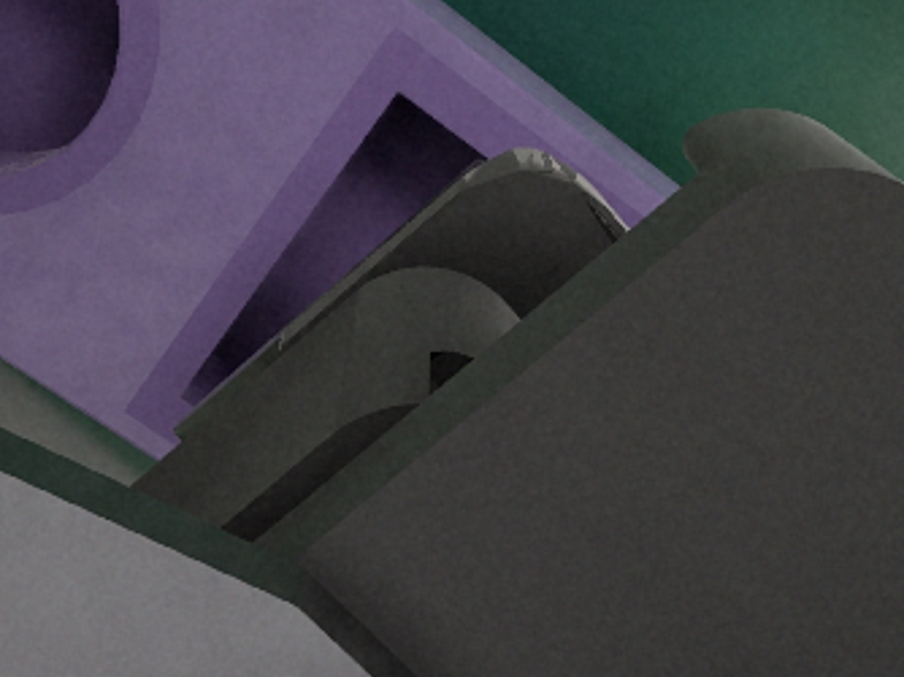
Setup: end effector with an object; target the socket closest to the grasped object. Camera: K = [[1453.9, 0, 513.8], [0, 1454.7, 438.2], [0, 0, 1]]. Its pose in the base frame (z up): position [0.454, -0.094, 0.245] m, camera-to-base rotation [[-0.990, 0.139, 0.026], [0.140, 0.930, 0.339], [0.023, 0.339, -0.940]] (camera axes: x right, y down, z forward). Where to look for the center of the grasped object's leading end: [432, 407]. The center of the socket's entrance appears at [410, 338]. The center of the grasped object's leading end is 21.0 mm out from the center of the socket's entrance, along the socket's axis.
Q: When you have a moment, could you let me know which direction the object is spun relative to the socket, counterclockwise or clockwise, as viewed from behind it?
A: Clockwise

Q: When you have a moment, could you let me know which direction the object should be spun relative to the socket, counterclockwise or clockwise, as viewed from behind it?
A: Counterclockwise

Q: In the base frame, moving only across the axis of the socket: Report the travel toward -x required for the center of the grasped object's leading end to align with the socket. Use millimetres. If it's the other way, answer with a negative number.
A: -3.2

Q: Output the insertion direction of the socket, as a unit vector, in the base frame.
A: [0.00, 0.00, -1.00]

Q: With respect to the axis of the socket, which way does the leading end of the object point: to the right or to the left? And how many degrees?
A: 1° left

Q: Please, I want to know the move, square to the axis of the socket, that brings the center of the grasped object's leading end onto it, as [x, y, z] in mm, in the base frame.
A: [3.2, -3.8, 0.0]

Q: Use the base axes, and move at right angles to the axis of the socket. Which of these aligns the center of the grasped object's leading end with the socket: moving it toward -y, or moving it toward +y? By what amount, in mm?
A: 3.8 mm -y

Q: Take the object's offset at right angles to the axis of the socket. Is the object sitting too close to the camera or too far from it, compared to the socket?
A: Too far

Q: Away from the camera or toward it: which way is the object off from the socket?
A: away

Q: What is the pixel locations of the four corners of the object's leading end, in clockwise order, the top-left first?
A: [176, 421], [479, 156], [686, 393], [391, 629]

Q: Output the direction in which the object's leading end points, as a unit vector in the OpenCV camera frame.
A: [-0.04, -0.37, 0.93]

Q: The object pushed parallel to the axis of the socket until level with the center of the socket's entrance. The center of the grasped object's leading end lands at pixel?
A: [436, 360]
